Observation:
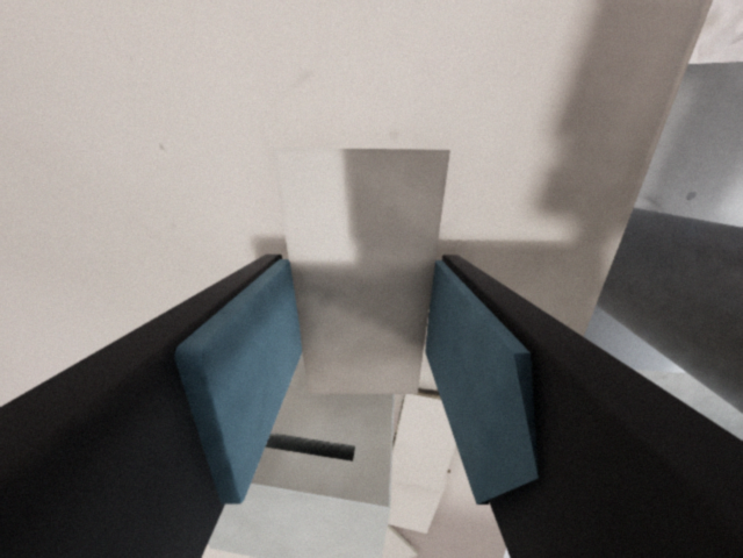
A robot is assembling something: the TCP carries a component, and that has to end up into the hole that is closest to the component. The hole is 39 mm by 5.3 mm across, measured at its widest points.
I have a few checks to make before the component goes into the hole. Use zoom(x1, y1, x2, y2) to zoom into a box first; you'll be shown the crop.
zoom(130, 70, 550, 490)
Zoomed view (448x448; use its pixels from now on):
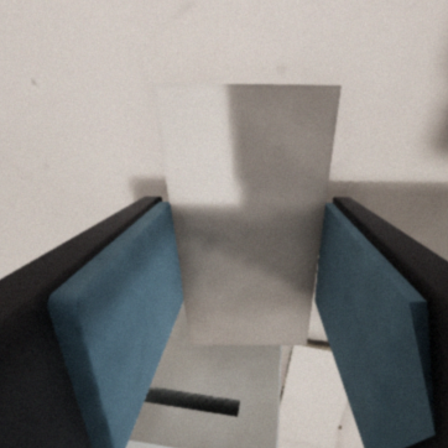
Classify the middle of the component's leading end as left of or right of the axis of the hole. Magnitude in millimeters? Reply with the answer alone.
21.4 mm right
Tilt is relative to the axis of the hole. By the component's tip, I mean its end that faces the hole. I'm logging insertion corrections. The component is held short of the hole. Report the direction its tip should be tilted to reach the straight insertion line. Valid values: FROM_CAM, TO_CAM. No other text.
TO_CAM
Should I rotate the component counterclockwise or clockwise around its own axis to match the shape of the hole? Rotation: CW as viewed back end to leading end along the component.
clockwise
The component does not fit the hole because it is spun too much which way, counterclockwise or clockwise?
counterclockwise
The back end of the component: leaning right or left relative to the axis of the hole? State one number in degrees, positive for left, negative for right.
4
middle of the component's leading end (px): [248, 342]
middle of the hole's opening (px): [181, 399]
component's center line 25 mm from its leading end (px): [248, 278]
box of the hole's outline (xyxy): [121, 383, 240, 416]
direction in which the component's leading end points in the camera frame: [-0.01, 0.89, 0.45]
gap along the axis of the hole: 24.0 mm
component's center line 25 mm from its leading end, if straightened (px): [253, 276]
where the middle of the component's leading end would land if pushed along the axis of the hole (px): [244, 392]
